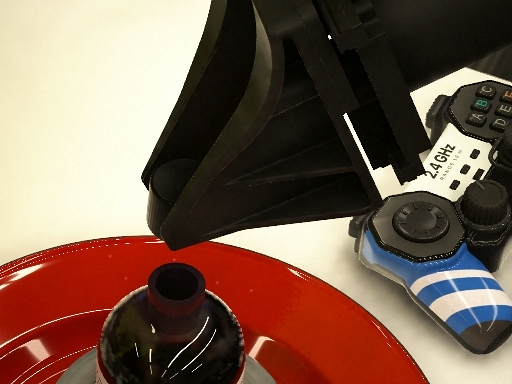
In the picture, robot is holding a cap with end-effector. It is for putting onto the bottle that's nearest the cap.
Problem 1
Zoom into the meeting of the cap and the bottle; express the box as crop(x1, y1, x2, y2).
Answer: crop(70, 170, 250, 350)
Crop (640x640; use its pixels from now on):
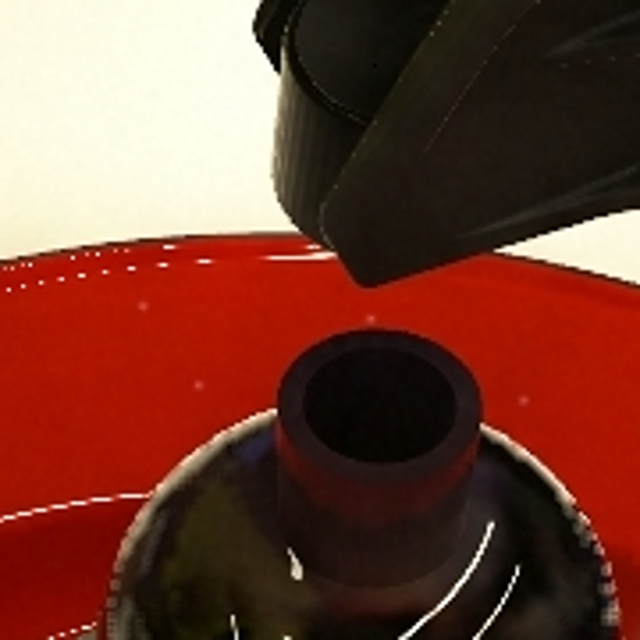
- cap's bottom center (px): (397, 178)
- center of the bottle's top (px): (380, 404)
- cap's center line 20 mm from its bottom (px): (409, 43)
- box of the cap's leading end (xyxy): [270, 88, 524, 271]
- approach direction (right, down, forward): [-0.08, 0.70, 0.71]
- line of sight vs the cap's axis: 44 deg
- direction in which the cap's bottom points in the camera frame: [-0.09, 0.71, 0.70]
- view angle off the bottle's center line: 42 deg
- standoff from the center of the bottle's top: 26.0 mm
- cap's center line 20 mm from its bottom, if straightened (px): (406, 44)
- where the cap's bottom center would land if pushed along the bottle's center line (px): (386, 345)
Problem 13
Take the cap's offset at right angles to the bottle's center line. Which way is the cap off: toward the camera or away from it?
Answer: Away from the camera, 8.6 mm.
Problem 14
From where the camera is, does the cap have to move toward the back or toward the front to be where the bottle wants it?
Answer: front
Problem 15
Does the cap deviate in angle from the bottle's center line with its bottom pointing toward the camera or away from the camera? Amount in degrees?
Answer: 0 deg
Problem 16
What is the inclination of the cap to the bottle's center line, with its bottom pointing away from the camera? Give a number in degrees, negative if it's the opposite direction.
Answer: 0
